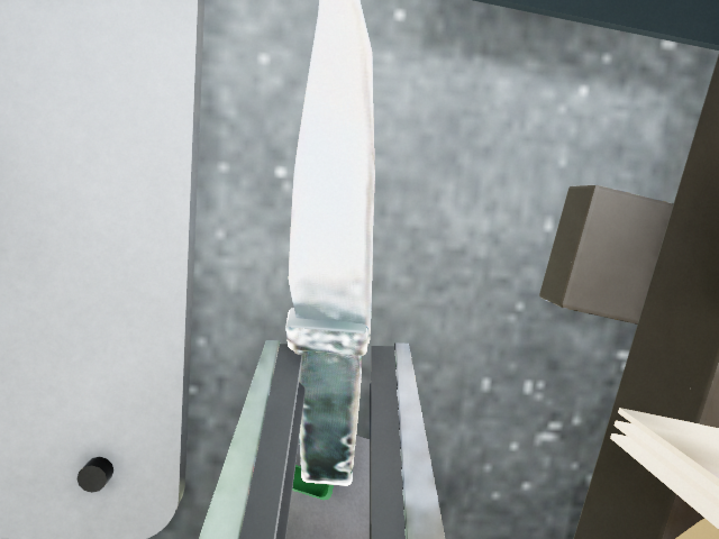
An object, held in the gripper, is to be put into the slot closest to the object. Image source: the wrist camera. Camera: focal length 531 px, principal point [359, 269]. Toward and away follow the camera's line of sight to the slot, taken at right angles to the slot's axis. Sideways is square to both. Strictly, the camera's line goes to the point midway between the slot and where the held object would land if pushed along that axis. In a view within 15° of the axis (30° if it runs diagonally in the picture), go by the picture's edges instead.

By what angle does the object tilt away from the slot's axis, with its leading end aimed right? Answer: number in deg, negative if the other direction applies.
13.0
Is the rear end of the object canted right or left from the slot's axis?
left
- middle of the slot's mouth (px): [303, 480]
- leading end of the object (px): [327, 477]
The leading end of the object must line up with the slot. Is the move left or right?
left
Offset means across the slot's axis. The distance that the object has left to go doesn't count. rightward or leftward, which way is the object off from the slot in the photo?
rightward
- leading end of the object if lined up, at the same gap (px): [309, 467]
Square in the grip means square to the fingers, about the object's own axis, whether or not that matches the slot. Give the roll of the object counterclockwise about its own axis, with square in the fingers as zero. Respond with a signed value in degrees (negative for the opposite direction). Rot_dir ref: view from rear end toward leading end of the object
-2.7
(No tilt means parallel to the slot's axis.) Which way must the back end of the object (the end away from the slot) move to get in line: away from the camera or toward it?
Away from the camera
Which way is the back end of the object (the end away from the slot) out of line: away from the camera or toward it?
Toward it
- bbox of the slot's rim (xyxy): [276, 464, 329, 496]
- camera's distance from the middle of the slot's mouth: 25.6 cm
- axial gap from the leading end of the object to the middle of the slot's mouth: 12 mm
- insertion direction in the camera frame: [-0.29, 0.70, 0.65]
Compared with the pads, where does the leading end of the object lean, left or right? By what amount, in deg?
left, 1.6°
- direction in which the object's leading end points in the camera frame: [-0.04, 0.73, 0.68]
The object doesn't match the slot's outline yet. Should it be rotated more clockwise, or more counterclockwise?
It should be rotated more clockwise.
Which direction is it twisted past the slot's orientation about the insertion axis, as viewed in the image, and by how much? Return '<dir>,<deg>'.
counterclockwise,6.2
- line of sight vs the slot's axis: 27.5°
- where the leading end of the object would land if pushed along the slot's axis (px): [320, 489]
